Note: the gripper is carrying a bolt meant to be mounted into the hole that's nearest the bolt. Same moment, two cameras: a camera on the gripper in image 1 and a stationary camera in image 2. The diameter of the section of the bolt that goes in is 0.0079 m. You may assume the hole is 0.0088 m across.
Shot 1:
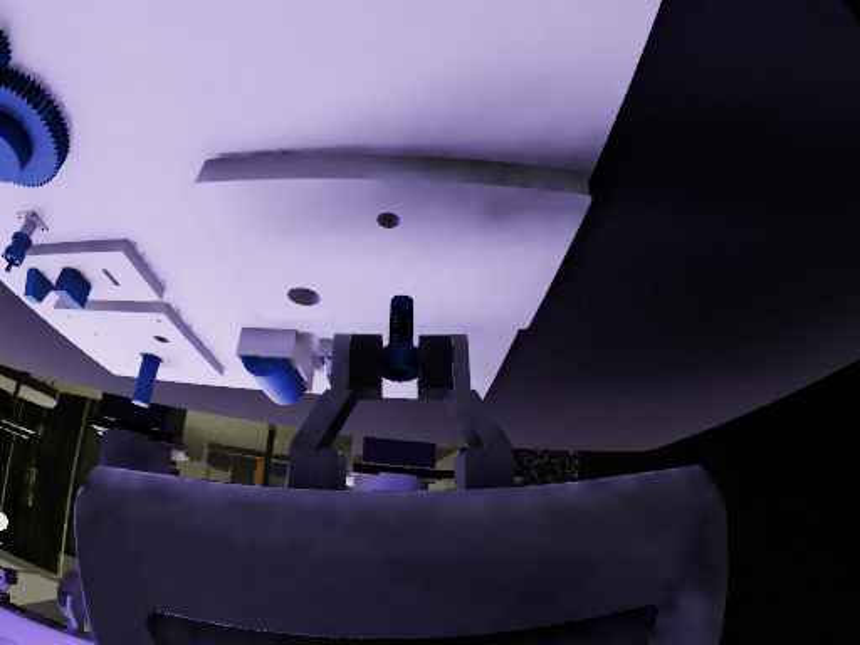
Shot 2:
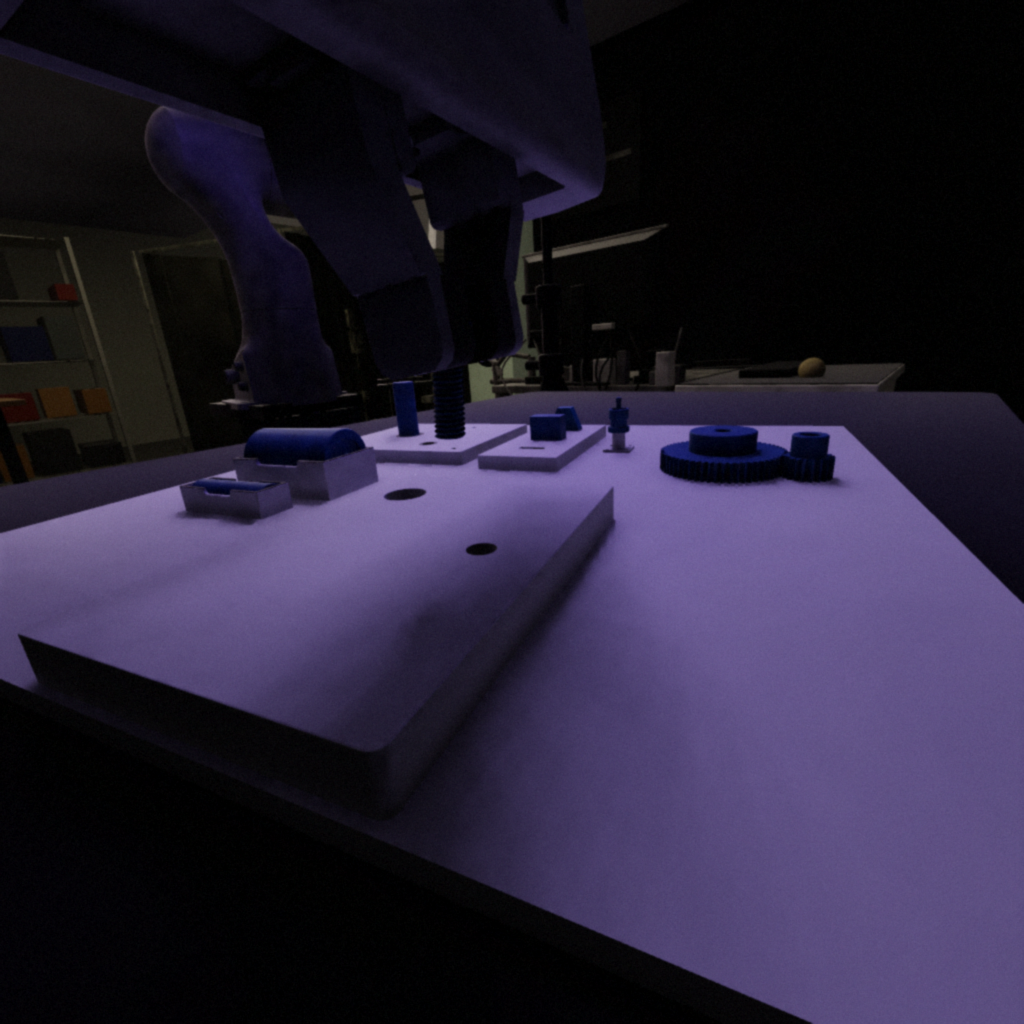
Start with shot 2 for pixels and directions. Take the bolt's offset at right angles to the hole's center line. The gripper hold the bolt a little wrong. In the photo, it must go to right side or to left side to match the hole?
Right side
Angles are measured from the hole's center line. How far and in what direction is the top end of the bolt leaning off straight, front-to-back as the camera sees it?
4° toward the camera
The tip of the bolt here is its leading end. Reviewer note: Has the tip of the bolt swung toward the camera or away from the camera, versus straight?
The tip has swung 4° away from the camera.
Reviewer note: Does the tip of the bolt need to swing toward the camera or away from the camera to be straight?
The tip needs to swing 4° toward the camera.
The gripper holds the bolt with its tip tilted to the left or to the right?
The tip is tilted to the left.
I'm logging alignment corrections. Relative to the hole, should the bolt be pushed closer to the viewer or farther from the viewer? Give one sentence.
It should be pushed farther from the viewer.
